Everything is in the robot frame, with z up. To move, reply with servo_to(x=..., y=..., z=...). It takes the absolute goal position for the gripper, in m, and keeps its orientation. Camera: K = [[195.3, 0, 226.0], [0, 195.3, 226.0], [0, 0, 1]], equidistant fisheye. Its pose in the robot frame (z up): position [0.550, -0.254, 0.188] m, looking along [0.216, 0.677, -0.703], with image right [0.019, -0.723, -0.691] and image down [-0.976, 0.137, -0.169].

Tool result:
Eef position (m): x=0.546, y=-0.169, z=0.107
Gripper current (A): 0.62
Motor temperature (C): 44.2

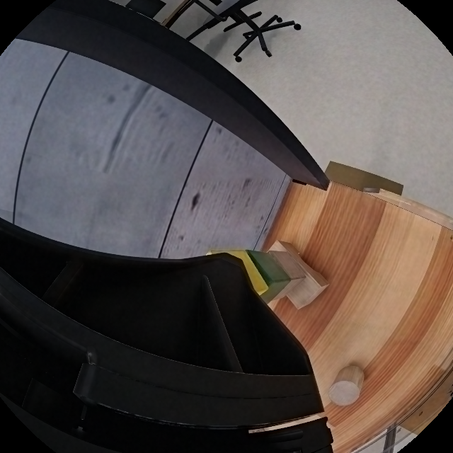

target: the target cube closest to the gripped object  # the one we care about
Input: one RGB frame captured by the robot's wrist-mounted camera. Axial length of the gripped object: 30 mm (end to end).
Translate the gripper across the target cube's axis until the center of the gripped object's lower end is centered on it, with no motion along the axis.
servo_to(x=0.547, y=-0.169, z=0.107)
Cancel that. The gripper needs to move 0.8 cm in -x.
servo_to(x=0.538, y=-0.169, z=0.107)
